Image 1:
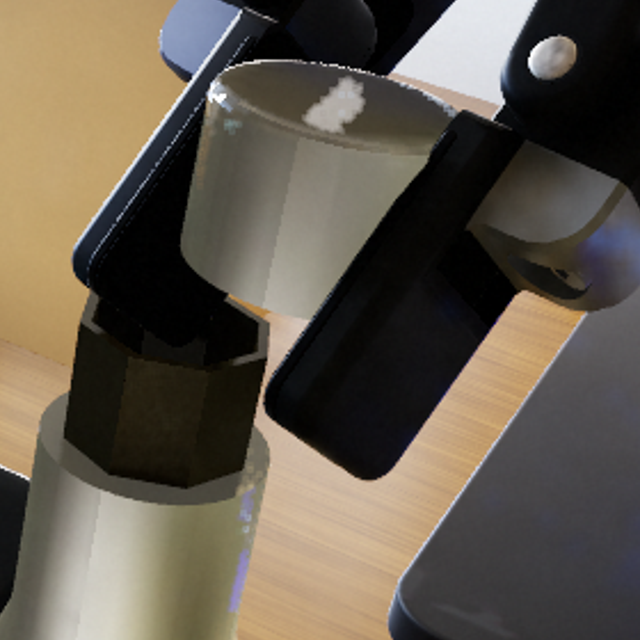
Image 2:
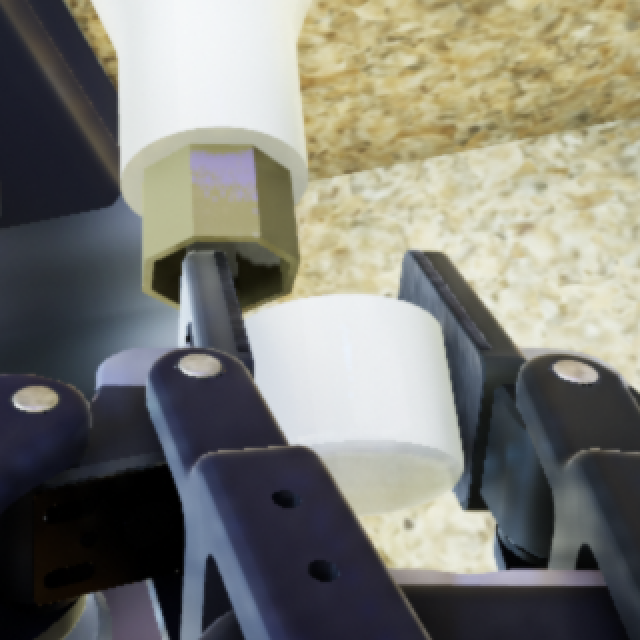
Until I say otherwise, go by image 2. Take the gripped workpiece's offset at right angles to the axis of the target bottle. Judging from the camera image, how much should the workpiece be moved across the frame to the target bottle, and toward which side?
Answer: 15.4 mm toward the left
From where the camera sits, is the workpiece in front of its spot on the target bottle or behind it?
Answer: in front
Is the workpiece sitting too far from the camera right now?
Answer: No
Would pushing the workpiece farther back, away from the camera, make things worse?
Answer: No
